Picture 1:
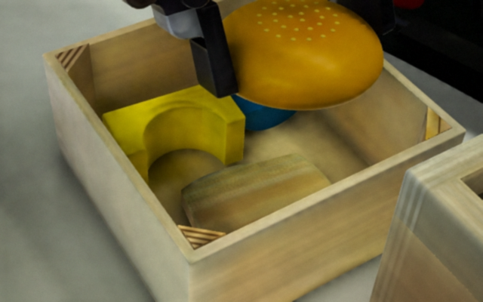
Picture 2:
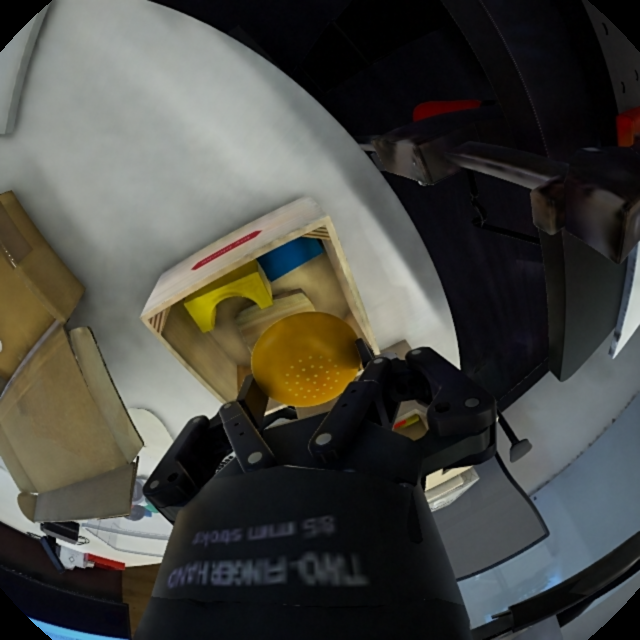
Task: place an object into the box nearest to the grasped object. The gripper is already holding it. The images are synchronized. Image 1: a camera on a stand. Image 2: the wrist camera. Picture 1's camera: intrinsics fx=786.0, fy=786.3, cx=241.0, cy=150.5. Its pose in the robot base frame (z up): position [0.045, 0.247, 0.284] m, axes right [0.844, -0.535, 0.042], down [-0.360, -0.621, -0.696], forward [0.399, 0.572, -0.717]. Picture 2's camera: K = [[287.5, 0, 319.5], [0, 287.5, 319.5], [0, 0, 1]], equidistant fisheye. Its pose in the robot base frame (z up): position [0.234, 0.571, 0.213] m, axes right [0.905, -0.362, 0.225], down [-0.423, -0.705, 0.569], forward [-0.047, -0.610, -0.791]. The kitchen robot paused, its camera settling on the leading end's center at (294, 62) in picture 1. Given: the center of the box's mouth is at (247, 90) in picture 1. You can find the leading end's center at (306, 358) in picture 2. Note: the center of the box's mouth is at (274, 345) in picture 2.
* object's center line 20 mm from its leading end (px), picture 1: (297, 20)
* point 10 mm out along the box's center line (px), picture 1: (248, 72)
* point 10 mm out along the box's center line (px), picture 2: (276, 354)
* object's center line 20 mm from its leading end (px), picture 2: (312, 377)
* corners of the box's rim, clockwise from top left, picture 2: (146, 319), (325, 224), (378, 362), (245, 420)
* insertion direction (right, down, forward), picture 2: [-0.22, -0.57, 0.79]
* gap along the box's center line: 15.0 mm
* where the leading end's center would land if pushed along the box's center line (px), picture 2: (302, 343)
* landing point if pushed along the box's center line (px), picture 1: (291, 89)

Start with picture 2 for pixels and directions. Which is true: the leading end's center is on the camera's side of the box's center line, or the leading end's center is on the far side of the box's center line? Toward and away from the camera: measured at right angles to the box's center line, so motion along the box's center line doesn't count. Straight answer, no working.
far side

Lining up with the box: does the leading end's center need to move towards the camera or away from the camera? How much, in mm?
towards, 3.9 mm

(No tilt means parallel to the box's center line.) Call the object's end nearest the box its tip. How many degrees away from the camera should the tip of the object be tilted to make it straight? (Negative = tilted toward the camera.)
-7°

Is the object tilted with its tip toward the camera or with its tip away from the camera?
It's tilted 7° with its tip away from the camera.
